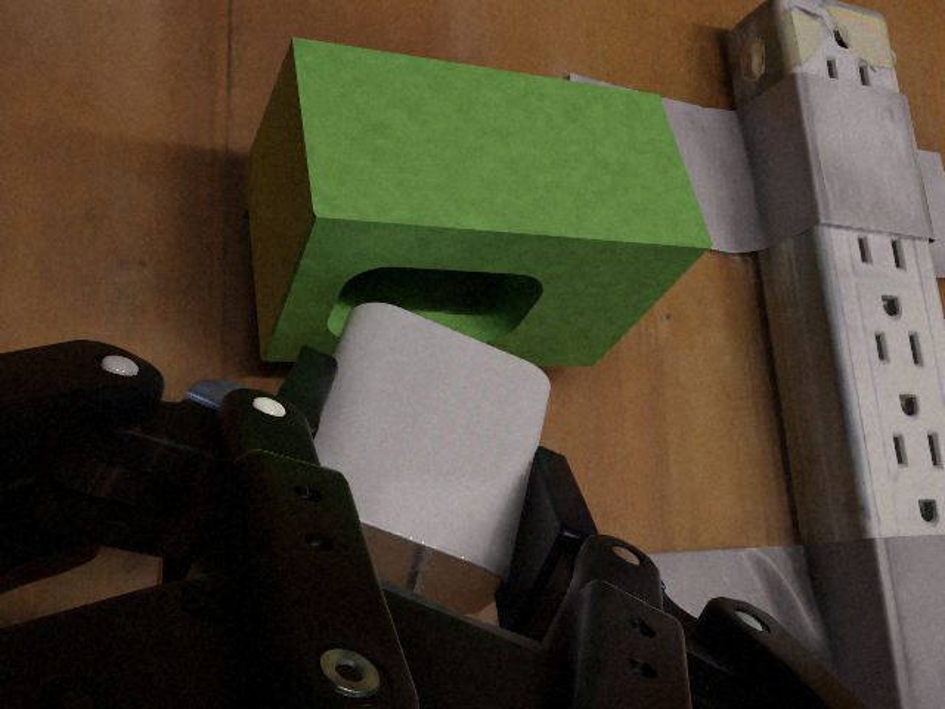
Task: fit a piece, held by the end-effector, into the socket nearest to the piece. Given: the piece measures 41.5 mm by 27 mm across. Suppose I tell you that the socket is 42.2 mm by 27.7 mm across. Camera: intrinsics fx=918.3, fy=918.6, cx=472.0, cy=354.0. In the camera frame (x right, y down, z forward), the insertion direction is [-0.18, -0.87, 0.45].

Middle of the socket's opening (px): (436, 308)
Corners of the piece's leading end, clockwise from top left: (360, 289), (565, 376), (509, 434), (325, 360)
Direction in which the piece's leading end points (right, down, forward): [0.22, -0.79, 0.57]
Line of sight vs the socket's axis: 60°
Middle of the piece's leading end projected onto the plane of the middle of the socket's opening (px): (429, 307)
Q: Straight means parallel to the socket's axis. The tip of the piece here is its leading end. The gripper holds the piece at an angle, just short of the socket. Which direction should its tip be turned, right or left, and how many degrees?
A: Left, 22 degrees
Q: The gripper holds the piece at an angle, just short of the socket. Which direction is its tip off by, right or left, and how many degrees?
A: Right, 22 degrees
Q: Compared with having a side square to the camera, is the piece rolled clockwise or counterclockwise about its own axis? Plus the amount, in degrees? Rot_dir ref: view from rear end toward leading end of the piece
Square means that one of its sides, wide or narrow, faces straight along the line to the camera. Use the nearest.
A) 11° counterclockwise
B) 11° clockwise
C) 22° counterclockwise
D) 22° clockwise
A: B
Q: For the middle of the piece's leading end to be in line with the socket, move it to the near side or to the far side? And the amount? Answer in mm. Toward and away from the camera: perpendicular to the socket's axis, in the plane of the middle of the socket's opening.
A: 1 mm to the far side
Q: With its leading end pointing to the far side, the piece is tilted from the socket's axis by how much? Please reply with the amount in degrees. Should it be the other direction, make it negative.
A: 10
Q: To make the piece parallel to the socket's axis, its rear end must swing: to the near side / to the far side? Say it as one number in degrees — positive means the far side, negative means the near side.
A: 10
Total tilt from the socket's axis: 24°
